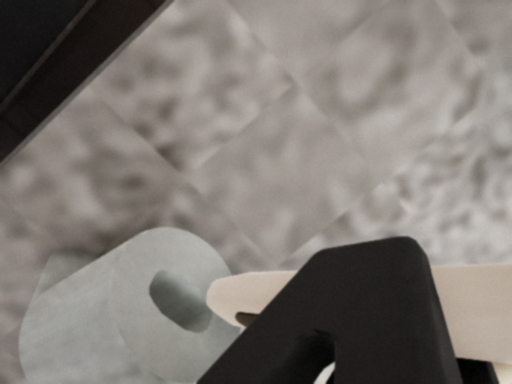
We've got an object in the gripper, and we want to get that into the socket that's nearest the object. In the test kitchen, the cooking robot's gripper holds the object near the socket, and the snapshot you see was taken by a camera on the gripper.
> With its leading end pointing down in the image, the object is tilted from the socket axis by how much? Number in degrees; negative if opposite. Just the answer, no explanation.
-14.8

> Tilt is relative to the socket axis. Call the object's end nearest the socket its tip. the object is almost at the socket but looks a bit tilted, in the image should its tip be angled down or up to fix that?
its tip should be angled down.

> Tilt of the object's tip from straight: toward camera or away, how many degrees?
Away, 5.0°

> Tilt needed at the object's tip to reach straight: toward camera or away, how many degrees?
Toward, 5.0°

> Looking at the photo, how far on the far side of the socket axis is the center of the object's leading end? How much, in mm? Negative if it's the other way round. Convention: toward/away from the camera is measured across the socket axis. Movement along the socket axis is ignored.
1.0

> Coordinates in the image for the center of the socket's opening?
(181, 301)

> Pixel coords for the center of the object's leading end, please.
(215, 302)

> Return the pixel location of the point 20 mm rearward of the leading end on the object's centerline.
(304, 305)

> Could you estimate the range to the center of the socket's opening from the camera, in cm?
10.4 cm

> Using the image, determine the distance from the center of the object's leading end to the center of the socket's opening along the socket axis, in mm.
7.1

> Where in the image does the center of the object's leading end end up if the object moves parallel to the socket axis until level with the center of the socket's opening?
(190, 312)

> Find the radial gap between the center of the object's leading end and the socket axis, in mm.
2.5
